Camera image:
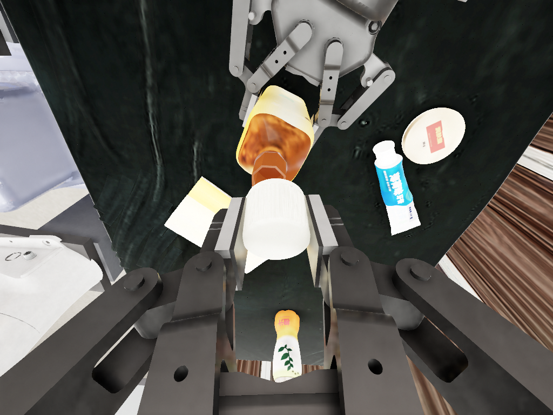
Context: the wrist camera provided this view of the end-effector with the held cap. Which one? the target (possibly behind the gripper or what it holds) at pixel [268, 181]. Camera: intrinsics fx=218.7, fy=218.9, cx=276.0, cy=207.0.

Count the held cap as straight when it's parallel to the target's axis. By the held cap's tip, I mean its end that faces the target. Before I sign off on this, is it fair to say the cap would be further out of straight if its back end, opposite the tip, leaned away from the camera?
Yes

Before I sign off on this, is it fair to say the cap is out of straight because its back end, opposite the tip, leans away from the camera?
Yes

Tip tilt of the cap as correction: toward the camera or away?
As correction, the tip should be tilted 9° away from the camera.

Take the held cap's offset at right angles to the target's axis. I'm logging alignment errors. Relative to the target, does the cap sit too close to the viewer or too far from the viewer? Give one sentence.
It sits too close to the viewer.

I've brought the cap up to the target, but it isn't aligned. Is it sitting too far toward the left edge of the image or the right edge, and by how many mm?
The right edge, 5.3 mm

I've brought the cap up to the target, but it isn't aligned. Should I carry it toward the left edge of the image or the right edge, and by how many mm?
The left edge, 5.3 mm

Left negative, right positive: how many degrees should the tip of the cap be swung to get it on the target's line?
4°
